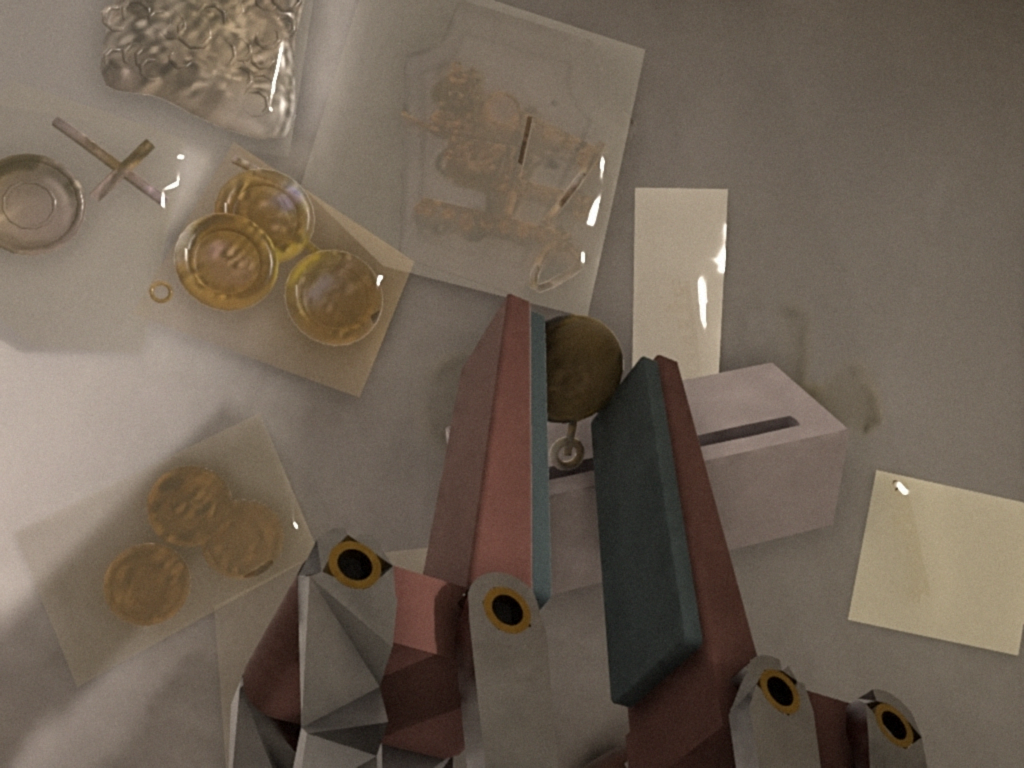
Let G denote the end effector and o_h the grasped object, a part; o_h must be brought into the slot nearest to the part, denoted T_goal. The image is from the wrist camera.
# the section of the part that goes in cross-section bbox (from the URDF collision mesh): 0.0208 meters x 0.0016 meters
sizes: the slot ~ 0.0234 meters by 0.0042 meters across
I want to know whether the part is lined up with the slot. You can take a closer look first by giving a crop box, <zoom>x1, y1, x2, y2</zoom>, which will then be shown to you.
<zoom>410, 250, 710, 550</zoom>
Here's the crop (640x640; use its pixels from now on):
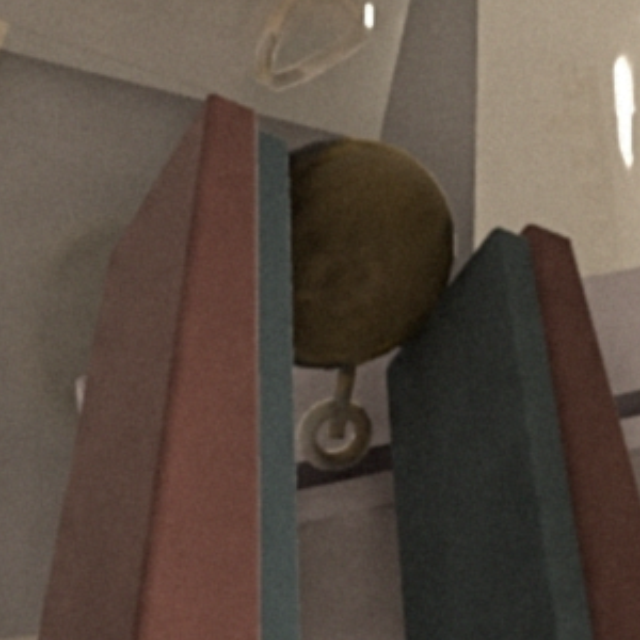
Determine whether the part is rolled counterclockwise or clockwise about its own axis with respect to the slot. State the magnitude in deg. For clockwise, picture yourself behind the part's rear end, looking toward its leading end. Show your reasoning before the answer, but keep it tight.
Across its leading end, its midline runs from [304, 470] to [364, 465]
Matched to the slot, that would run from [305, 472] to [362, 463]
So it's rolled about 9° clockwise
Answer: clockwise, 9°
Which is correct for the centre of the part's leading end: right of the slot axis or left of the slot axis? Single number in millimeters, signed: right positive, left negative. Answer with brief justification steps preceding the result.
Leading end at [334, 468], slot at [341, 466]
Gap along the axis ≈ 0.2 mm
Pushed straight in, it lands at [334, 469]
Its miss has a component of 7.1 px left
Scale that way ≈ 11.06 px/mm
Offset = 7.1 / 11.06 = 0.6 mm
Answer: -0.6
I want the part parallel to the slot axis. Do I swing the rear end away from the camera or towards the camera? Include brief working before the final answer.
If it were straight, the part would be seen about 54° from end-on
It's seen about 61° from end-on
Its rear end leans 61 - 54 = 7° away from the camera, so its leading end points towards the camera
Answer: towards
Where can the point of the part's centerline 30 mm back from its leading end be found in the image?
[338, 155]
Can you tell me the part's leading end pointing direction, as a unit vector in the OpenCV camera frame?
[0.01, 0.92, 0.40]
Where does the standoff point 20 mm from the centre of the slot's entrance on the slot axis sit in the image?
[340, 277]
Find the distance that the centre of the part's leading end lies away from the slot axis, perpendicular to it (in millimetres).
0.8 mm
